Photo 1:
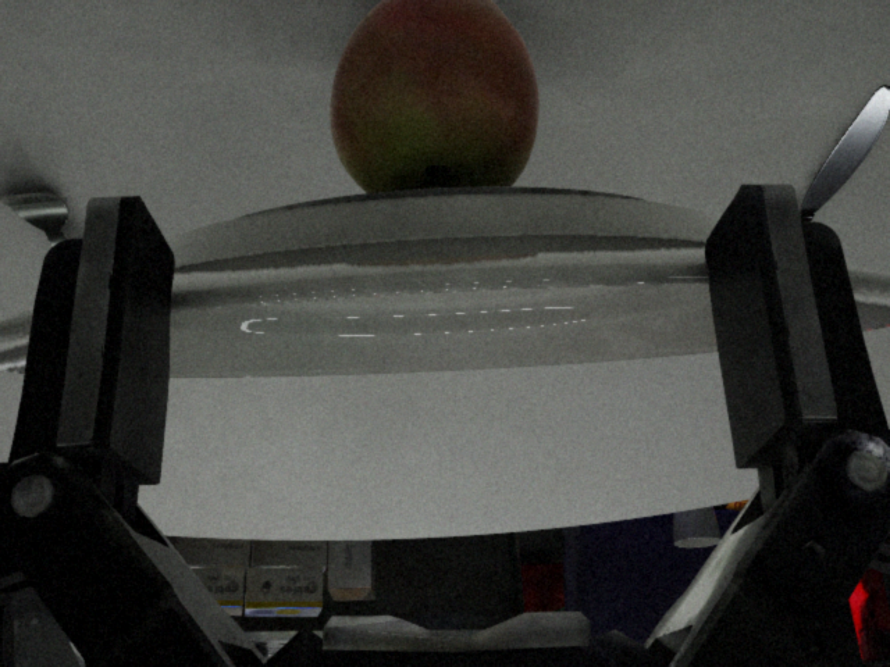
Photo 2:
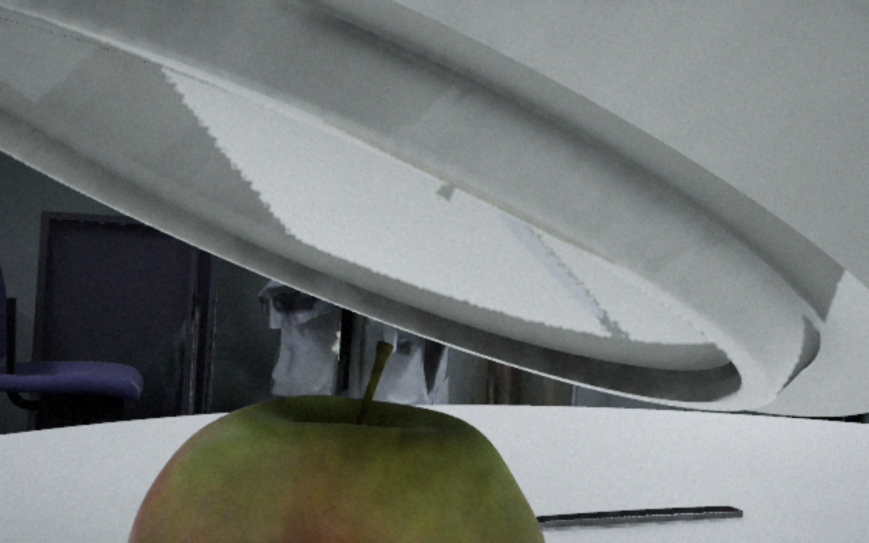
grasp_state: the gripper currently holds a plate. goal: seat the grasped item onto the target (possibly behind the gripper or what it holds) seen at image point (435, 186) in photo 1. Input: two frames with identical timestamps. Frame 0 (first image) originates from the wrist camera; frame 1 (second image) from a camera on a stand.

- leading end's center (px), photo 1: (438, 246)
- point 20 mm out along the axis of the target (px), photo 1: (438, 242)
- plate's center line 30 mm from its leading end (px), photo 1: (443, 347)
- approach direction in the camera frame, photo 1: [-0.04, -0.91, 0.41]
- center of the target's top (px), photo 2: (350, 416)
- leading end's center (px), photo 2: (315, 253)
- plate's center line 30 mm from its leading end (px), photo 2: (384, 87)
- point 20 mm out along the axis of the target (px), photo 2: (357, 292)
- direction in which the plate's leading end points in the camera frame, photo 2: [-0.36, 0.92, -0.17]
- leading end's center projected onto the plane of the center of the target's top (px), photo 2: (305, 416)
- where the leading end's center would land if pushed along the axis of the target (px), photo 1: (435, 173)
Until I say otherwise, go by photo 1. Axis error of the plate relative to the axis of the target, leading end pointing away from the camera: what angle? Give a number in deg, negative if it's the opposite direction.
-19.6
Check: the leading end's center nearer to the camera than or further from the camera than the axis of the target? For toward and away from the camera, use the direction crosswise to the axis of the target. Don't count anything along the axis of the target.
nearer
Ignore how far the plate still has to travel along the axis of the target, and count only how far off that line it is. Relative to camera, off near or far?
Near
